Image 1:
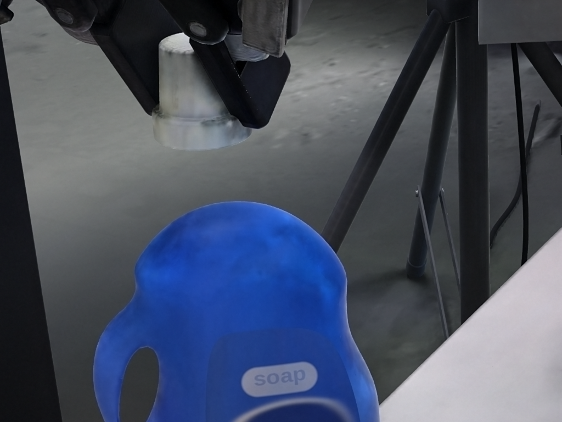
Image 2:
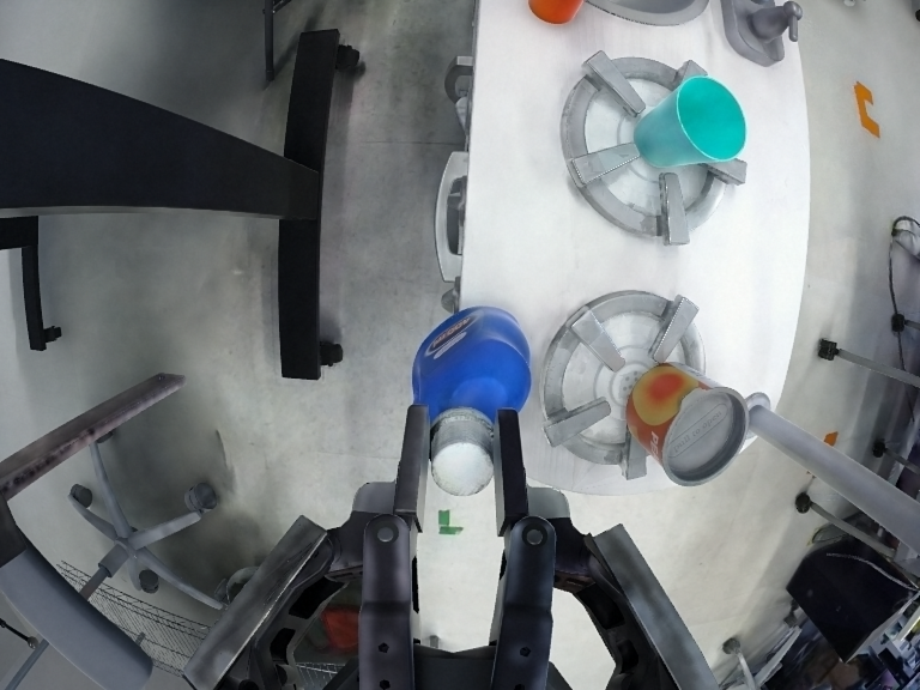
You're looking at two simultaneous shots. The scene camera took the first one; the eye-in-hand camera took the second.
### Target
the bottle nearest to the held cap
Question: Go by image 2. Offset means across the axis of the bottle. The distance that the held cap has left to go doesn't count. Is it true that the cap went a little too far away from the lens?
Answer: No
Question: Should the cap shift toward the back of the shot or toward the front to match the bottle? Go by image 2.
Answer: Toward the back
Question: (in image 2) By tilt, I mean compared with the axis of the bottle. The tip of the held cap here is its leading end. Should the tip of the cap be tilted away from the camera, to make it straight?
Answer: No
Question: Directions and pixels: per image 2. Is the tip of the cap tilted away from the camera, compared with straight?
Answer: Yes
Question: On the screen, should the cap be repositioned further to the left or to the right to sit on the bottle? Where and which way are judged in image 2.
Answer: It should be repositioned further to the right.
